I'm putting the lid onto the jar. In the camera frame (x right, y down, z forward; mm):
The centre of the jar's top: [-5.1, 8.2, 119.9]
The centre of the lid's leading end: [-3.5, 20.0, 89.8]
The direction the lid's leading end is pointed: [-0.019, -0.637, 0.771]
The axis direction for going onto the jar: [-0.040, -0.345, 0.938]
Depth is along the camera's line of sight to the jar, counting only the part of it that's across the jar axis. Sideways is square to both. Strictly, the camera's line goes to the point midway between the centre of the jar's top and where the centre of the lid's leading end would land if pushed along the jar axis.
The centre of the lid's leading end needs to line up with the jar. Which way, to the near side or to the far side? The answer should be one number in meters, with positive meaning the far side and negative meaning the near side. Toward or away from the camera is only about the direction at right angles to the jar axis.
-0.0007
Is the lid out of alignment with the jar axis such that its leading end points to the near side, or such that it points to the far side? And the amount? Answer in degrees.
near side, 19 deg
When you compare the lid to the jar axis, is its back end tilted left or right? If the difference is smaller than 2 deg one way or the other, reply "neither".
neither
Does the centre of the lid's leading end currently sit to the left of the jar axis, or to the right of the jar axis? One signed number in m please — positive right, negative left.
+0.0003
